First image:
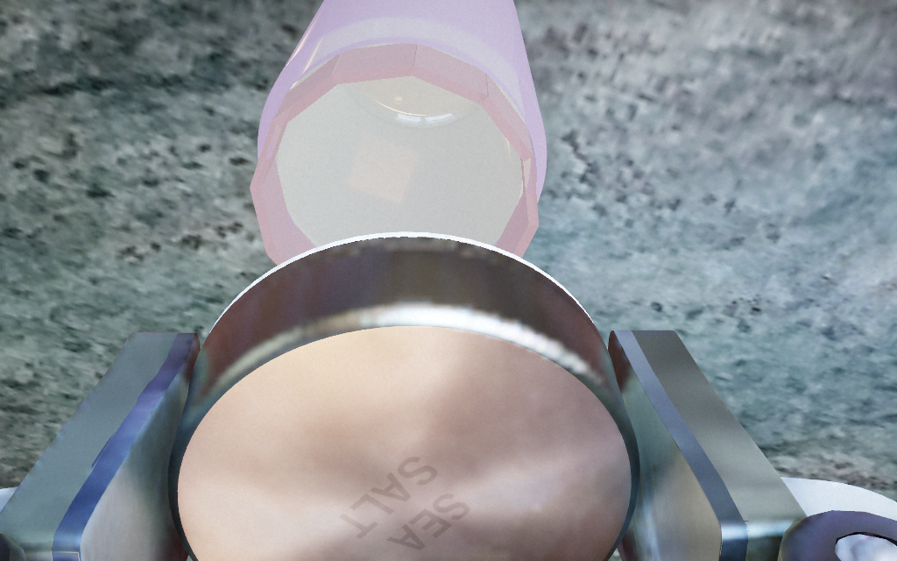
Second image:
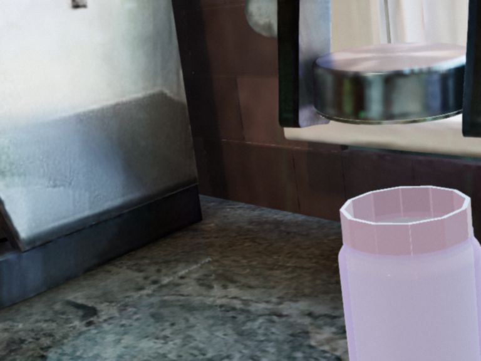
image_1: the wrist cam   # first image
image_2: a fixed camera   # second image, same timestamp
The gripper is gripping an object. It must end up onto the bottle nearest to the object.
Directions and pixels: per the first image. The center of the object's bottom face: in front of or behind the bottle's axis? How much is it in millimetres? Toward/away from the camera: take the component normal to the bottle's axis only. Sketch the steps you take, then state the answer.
The first image: leading end at (405, 411), bottle at (395, 206)
The second image: leading end at (394, 104), bottle at (404, 203)
Let g be the gap along the axis, d the offset away from the first image's camera, and s the offset to the right in the first image
s ≈ 4.0 mm
In the first image it looks 21.5 mm out along the axis: 0.43 g + 0.9 d - 0.04 s = 21.5
In the second image it looks 27.8 mm out along the axis: 0.95 g - 0.27 d - 0.13 s = 27.8
Solving: g = 32.3 mm, d = 8.6 mm
Answer: behind, 8.6 mm
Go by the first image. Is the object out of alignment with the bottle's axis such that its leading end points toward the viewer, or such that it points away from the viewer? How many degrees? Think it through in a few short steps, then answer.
Leading end at (405, 411)
10 mm back along its center line: (407, 479)
If it were straight, that would be at (399, 476)
The difference has a component of 2.6 px away from the viewer
At about 7.75 px/mm, that's 2.6 / 7.75 = 0.3 mm
Its tail end leans asin(0.3 / 10) = 2° that way, so its leading end points toward the viewer
Answer: toward, 2 deg
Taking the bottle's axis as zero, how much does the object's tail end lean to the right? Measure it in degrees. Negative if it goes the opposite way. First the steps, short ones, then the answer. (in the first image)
Leading end at (405, 411)
10 mm back along its center line: (407, 479)
If it were straight, that would be at (399, 476)
The difference has a component of 7.7 px to the right
At about 10.27 px/mm, that's 7.7 / 10.27 = 0.7 mm
Its tail end leans asin(0.7 / 10) = 4° that way, so its leading end points to the left
Answer: 4
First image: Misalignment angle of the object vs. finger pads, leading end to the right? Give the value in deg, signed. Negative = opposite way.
-1
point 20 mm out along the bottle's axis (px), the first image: (384, 281)
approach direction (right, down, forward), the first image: [0.01, -0.50, 0.87]
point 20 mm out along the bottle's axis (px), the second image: (398, 139)
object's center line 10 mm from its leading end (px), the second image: (393, 69)
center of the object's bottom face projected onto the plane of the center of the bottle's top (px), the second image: (403, 213)
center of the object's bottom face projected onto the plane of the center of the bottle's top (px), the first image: (417, 266)
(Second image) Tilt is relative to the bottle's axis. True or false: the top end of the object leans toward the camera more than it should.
True
